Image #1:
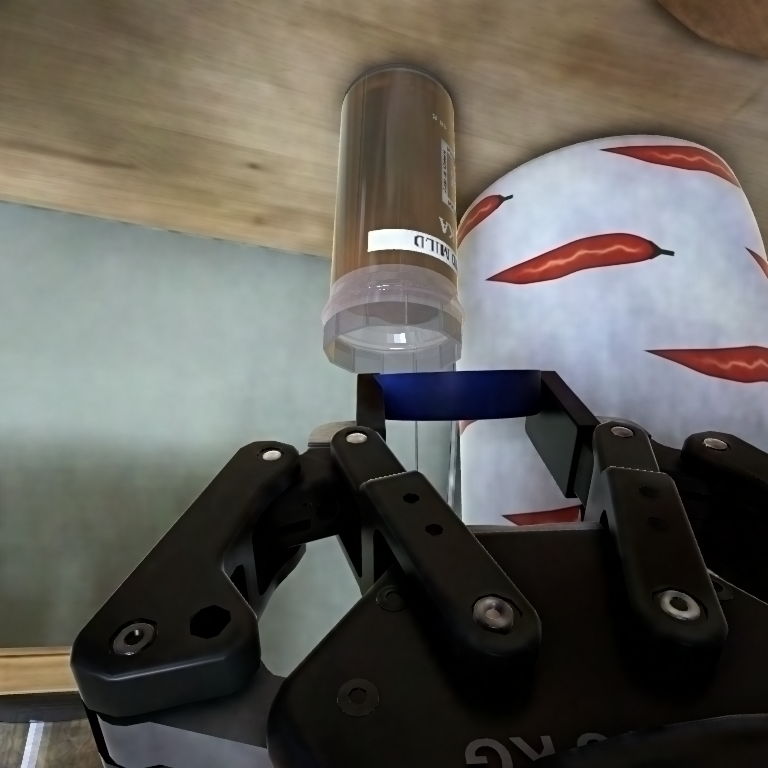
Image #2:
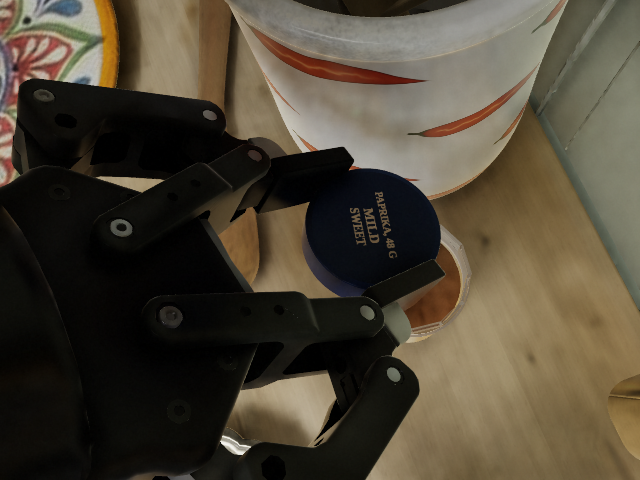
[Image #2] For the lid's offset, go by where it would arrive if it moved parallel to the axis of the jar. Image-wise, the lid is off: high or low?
High
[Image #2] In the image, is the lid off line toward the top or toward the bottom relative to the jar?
Toward the top
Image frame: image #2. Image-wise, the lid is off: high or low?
High
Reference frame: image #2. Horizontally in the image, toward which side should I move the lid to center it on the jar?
The right.
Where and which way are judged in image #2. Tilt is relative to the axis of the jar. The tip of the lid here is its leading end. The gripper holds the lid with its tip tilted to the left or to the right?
The tip is tilted to the left.
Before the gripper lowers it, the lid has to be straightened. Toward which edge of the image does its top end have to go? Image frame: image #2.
Left
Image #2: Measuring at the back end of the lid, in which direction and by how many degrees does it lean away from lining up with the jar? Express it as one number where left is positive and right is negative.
-14.4°
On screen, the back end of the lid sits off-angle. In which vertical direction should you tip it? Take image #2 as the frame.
Down
